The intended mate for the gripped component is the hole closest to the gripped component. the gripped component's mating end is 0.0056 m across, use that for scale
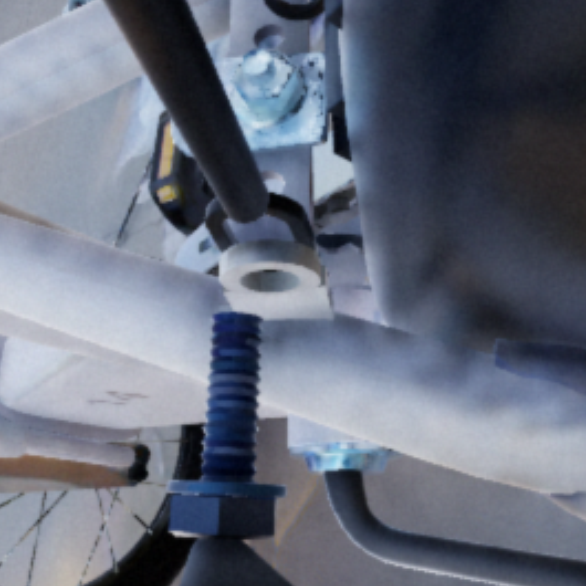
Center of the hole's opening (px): [270, 281]
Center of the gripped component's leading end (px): [237, 318]
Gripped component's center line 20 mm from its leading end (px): [225, 514]
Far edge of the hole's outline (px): [269, 292]
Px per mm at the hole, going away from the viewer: 3.2
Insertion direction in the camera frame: [0.02, -0.92, 0.40]
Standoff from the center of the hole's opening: 6 mm
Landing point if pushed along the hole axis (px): [239, 265]
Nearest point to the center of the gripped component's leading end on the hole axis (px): [269, 332]

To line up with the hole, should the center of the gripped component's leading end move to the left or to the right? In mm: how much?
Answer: Right, 4 mm

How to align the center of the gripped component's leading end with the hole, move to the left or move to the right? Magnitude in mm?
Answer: Right, 4 mm

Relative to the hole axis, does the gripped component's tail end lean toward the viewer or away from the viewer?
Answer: Away

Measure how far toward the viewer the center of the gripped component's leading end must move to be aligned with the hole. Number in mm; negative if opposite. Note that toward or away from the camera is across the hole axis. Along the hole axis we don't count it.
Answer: -4

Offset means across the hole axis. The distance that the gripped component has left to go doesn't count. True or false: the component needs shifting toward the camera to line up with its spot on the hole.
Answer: False
